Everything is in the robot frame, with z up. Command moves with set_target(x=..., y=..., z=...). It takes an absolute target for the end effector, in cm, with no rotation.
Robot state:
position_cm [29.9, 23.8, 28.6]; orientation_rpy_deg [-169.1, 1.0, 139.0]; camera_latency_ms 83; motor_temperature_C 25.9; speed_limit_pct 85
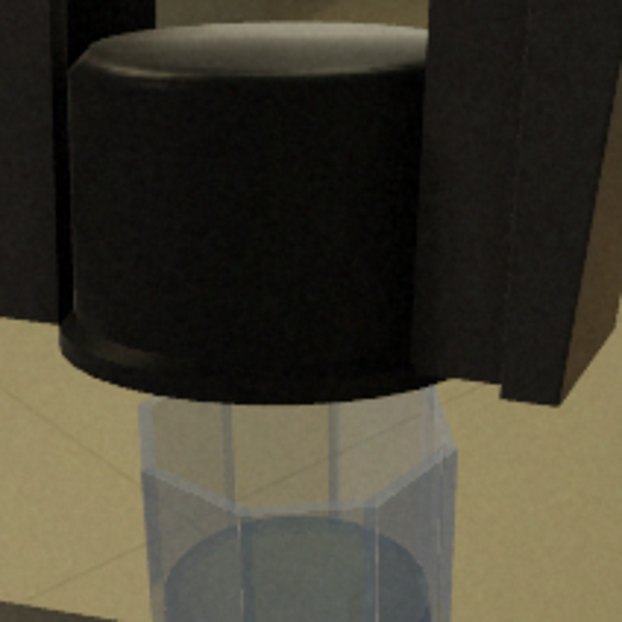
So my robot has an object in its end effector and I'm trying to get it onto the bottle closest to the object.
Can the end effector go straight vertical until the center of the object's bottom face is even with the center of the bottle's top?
set_target(x=29.9, y=23.8, z=27.5)

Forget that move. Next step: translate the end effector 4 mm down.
set_target(x=29.9, y=23.8, z=28.2)
